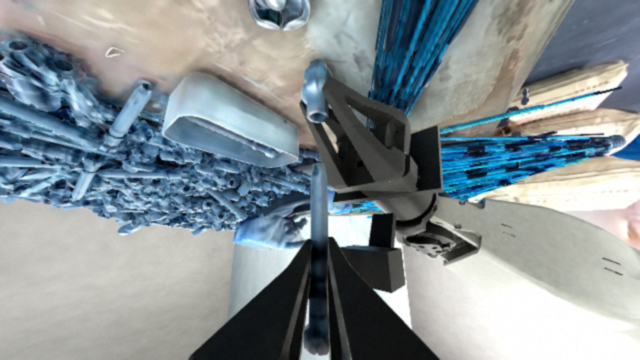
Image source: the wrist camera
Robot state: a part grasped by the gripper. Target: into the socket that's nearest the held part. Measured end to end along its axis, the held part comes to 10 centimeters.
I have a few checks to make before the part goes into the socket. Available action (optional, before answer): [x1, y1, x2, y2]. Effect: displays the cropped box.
[200, 70, 370, 240]
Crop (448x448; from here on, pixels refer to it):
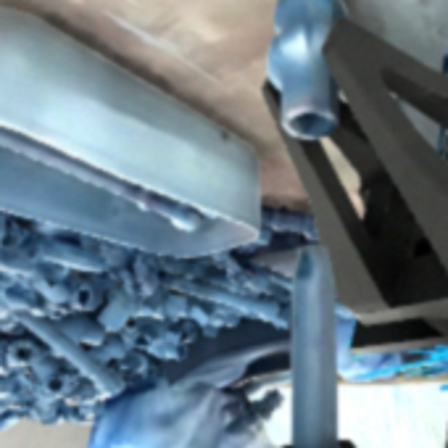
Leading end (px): (313, 249)
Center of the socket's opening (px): (310, 124)
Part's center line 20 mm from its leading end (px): (314, 330)
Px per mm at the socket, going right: 3.8
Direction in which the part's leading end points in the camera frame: [-0.01, -0.98, 0.22]
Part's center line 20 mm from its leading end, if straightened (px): (314, 330)
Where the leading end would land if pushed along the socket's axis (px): (311, 123)

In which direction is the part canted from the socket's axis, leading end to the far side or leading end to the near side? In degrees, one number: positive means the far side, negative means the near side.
-2
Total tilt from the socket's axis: 2 deg
